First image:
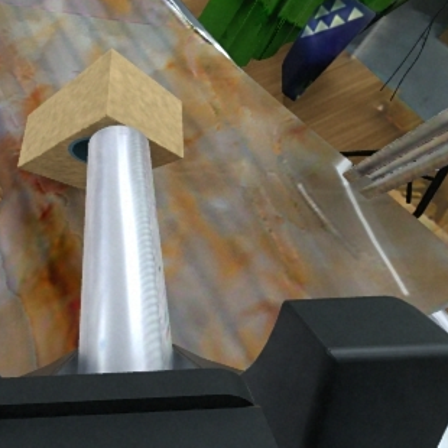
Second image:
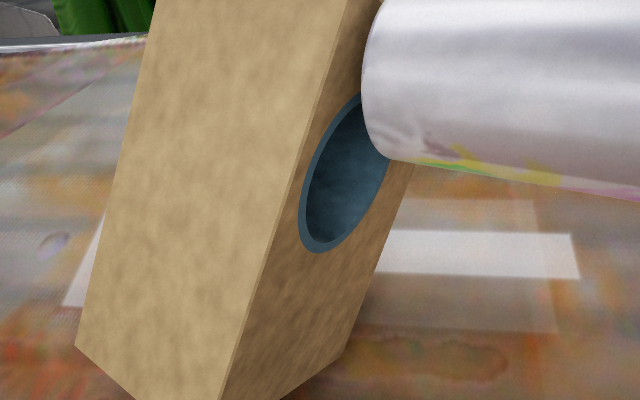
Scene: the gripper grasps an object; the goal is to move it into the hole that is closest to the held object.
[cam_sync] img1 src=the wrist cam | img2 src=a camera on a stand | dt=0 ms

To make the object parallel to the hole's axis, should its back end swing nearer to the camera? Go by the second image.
no

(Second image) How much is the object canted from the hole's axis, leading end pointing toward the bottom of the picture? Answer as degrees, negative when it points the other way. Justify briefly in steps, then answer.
Leading end at (402, 75)
30 mm back along its center line: (532, 83)
If it were straight, that would be at (525, 114)
The difference has a component of 29.3 px toward the top of the picture
At about 4.91 px/mm, that's 29.3 / 4.91 = 6.0 mm
Its back end leans asin(6.0 / 30) = 12° that way, so its leading end points toward the bottom of the picture
=> 12

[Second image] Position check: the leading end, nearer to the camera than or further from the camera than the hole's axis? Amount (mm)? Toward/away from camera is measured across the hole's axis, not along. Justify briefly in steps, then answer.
The second image: leading end at (402, 75), hole at (352, 172)
The first image: leading end at (118, 145), hole at (99, 152)
Let g be the gap along the axis, d the offset away from the second image's camera, and s the offset downward in the second image
s ≈ -27.6 mm
In the second image it looks 1.6 mm out along the axis: 0.91 g + 0.4 d + 0.05 s = 1.6
In the first image it looks 12.4 mm across the axis (right is positive): 0.75 d - 0.66 s = 12.4
Solving: g = 6.7 mm, d = -7.8 mm
=> 7.8 mm nearer

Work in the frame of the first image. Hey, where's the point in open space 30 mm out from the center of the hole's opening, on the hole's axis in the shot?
(96, 189)

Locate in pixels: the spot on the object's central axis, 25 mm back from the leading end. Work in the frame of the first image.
(119, 175)

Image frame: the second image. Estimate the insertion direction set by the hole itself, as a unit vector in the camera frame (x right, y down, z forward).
[-0.81, -0.39, 0.44]

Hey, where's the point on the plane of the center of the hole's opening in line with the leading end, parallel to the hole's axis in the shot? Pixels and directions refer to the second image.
(379, 67)

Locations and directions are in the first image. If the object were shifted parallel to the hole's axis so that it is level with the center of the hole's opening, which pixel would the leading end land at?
(119, 137)

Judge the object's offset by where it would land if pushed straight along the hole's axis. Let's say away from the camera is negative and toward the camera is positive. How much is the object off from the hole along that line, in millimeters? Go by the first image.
+25.3 mm

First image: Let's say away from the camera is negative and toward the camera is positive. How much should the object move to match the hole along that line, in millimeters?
-25.3 mm
